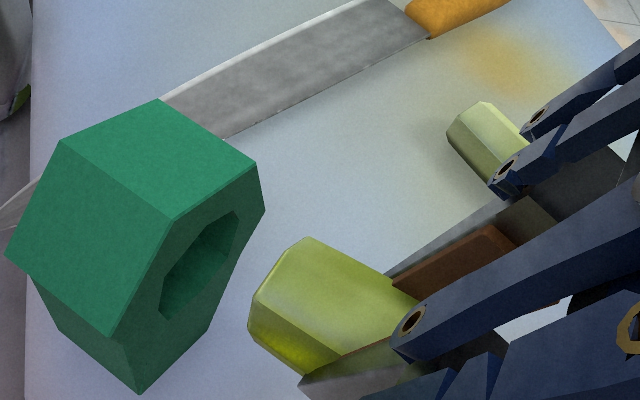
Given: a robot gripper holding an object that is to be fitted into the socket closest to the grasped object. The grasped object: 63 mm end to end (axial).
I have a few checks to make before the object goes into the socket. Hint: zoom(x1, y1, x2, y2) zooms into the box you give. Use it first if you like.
zoom(80, 70, 410, 400)
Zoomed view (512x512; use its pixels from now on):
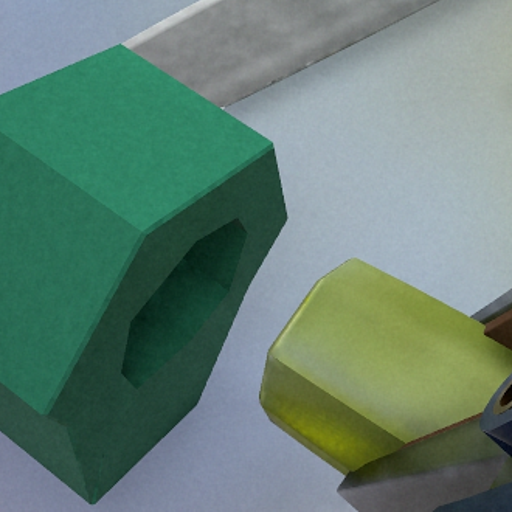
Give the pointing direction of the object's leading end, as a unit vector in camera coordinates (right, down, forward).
[-0.83, -0.47, 0.31]
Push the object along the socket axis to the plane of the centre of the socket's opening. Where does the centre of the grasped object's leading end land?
x=211, y=265
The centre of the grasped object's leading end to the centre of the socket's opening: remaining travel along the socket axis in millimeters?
21.5 mm
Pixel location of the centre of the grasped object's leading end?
x=308, y=333
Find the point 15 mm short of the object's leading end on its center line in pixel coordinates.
x=380, y=379
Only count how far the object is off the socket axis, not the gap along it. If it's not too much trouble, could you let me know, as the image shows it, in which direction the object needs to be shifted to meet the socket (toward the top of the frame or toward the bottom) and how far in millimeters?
Toward the bottom of the frame, 7.6 mm
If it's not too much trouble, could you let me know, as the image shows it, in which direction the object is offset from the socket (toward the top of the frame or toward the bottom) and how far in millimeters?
Toward the top of the frame, 7.6 mm
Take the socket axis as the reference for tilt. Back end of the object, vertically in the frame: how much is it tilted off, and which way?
2°, up
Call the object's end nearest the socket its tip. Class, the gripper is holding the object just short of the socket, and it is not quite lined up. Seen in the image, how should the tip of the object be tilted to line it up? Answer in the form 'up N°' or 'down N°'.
up 2°
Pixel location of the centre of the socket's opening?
x=187, y=301
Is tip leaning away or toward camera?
away
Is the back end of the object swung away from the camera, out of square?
No
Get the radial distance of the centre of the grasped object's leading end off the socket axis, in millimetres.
7.6
